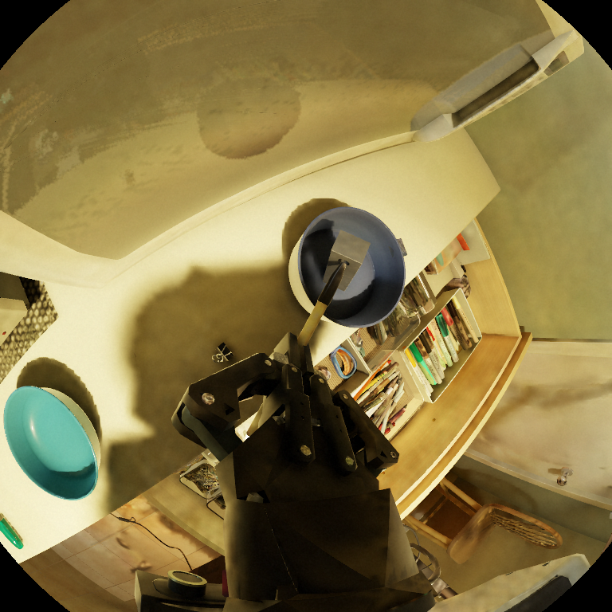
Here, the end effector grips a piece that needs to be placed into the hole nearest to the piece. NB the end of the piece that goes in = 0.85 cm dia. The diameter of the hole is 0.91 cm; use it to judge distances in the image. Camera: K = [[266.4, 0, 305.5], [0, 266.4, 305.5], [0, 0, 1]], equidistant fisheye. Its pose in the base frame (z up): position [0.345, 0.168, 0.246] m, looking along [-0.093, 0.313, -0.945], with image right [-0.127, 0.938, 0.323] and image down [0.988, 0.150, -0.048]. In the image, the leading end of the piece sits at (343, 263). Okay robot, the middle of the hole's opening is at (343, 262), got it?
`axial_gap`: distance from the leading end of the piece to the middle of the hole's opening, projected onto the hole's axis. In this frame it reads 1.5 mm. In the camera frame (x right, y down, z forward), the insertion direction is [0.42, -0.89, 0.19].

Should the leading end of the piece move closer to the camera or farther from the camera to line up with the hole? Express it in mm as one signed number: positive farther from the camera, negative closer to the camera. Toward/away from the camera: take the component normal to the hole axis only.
2
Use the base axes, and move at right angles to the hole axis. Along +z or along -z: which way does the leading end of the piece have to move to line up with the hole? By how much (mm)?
-z, 2 mm
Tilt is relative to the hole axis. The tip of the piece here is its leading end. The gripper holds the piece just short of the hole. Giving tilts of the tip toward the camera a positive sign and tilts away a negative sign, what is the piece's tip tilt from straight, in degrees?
+7°
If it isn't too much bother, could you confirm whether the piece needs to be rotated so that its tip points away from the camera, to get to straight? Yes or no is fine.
Yes
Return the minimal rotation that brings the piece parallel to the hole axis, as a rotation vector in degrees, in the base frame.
[-2, -7, 1]
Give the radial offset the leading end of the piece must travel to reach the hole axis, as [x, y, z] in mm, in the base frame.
[0.1, 0.2, -1.8]
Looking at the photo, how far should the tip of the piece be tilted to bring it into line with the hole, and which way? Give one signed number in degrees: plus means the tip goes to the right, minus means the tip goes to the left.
-4°
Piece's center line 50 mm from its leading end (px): (312, 323)
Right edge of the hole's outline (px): (349, 264)
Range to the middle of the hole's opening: 20.0 cm
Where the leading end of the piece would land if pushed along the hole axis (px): (344, 261)
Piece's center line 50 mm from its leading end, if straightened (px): (316, 324)
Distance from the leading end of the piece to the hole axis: 2 mm
